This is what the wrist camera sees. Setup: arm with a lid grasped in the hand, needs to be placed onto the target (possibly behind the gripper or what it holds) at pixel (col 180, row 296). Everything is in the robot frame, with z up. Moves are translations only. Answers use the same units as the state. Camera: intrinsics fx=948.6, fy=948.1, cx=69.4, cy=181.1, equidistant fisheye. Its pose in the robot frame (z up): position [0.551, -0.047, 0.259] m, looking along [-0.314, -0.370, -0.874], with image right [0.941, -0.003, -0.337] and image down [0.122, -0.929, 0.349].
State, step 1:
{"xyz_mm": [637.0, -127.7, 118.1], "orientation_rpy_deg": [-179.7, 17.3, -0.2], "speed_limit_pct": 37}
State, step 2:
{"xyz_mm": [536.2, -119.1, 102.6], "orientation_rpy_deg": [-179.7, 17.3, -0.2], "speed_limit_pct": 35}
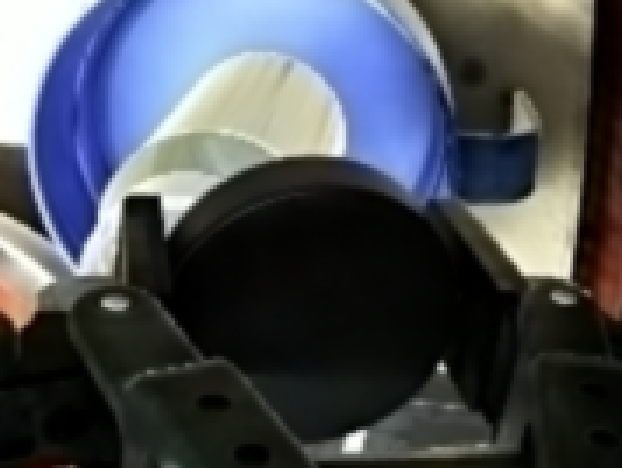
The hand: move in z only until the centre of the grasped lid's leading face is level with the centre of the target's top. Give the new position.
[536.2, -119.1, 92.9]
